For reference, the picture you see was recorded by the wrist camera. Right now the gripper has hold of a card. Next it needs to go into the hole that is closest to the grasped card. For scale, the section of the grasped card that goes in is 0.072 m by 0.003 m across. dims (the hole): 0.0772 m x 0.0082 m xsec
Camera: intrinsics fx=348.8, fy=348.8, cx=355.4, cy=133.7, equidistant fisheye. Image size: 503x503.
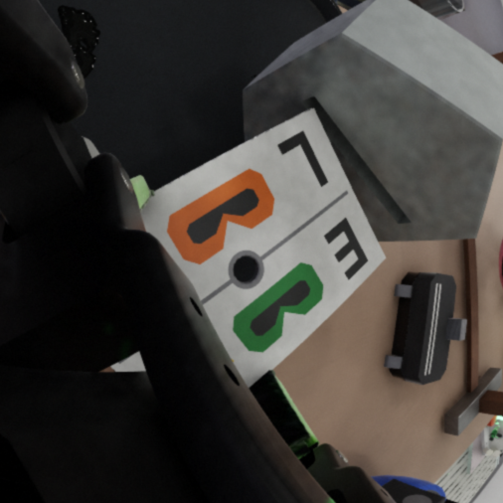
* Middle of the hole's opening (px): (361, 168)
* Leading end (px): (349, 188)
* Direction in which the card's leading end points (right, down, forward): [0.61, -0.40, 0.68]
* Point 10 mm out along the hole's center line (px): (351, 185)
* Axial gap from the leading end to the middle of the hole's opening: 11.9 mm
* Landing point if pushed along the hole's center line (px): (361, 167)
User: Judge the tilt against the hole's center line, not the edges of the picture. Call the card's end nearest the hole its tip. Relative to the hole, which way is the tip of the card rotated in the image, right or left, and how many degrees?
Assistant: Right, 18 degrees
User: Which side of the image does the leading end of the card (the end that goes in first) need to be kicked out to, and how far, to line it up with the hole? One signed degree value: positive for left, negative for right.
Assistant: 18°
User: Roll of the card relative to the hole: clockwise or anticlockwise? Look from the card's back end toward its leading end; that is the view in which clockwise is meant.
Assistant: Anticlockwise
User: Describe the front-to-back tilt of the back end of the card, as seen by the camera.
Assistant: Leaning toward the camera
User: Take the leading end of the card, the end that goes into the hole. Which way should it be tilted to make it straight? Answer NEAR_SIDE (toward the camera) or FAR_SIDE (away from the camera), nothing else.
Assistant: NEAR_SIDE
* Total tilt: 19°
